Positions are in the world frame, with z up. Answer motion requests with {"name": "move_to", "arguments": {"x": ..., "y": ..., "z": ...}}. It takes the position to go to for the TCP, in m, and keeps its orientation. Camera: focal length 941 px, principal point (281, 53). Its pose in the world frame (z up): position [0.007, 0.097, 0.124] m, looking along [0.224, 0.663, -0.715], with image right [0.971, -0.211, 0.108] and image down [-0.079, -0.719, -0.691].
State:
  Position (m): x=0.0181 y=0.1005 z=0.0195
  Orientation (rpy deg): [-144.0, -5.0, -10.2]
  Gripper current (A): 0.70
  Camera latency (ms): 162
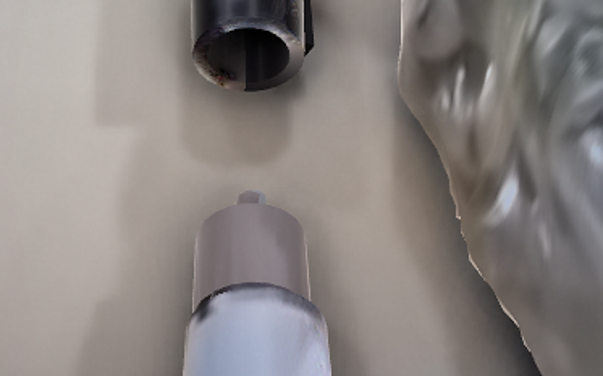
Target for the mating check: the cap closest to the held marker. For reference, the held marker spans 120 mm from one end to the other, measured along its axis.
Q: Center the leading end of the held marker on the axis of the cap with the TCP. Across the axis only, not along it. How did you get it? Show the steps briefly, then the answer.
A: Now at x=0.0181 y=0.1005 z=0.0195
Move by x=-0.0004 y=0.0000 z=0.0027
x: 0.0181 - 0.0004 = 0.0177
y: 0.1005 + 0.0000 = 0.1005
z: 0.0195 + 0.0027 = 0.0222
Final answer: {"name": "move_to", "arguments": {"x": 0.0177, "y": 0.1005, "z": 0.0222}}
